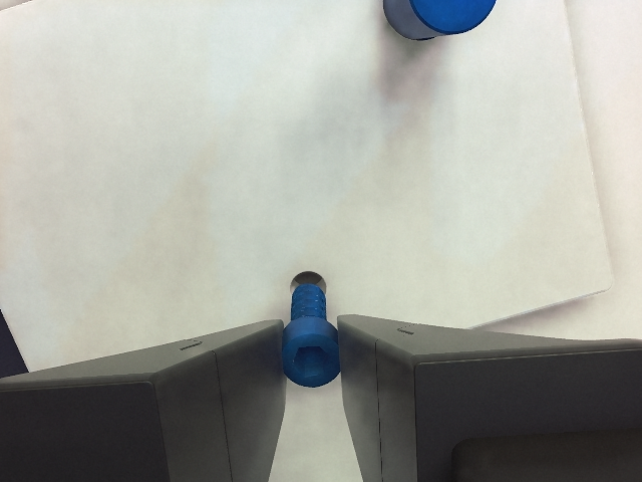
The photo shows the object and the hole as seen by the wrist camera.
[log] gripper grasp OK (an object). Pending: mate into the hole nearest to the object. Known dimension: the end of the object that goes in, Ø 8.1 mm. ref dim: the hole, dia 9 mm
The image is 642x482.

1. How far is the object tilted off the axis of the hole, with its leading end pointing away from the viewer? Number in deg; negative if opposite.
-5
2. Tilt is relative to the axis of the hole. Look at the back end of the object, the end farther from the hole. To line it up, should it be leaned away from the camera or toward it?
Toward it
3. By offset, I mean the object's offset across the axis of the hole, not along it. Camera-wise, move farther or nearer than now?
Farther
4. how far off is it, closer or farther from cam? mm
closer, 1.6 mm
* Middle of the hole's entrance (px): (308, 288)
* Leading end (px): (308, 298)
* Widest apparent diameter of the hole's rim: 36 px
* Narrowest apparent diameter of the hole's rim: 34 px
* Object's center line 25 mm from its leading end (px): (311, 354)
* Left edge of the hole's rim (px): (290, 289)
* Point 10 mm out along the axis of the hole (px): (308, 303)
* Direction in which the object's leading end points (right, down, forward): [-0.04, -0.37, 0.93]
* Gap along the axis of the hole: 10.5 mm
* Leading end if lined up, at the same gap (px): (308, 304)
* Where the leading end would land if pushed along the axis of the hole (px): (308, 282)
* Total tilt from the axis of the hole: 5 degrees
